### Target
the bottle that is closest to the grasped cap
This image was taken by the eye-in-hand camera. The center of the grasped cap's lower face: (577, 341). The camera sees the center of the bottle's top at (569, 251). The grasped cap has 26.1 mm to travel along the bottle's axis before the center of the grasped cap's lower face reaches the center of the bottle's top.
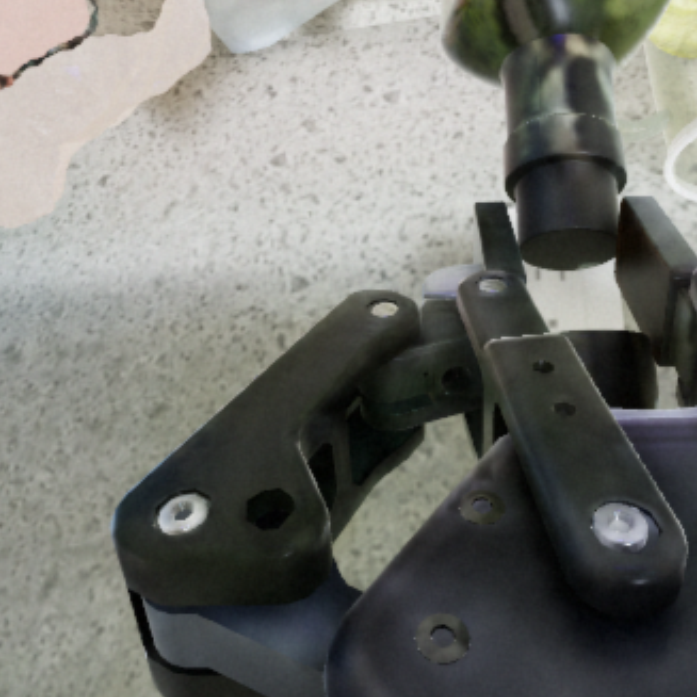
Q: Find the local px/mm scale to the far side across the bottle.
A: 1.7
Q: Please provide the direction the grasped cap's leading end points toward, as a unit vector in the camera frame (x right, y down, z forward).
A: [-0.02, -0.96, 0.29]
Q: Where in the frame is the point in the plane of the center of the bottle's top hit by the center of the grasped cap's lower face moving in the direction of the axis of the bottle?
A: (569, 229)
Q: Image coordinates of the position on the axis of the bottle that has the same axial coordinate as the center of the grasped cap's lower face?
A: (576, 357)
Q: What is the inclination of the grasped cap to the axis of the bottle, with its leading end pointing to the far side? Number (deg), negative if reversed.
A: -9
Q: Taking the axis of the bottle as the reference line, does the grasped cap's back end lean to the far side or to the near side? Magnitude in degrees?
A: far side, 9°
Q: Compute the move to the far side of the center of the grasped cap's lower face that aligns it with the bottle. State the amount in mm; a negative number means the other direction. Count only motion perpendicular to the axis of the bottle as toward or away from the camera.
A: 12.0
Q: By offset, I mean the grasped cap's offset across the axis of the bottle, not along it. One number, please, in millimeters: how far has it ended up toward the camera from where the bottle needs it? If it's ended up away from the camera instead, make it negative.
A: +12.0 mm
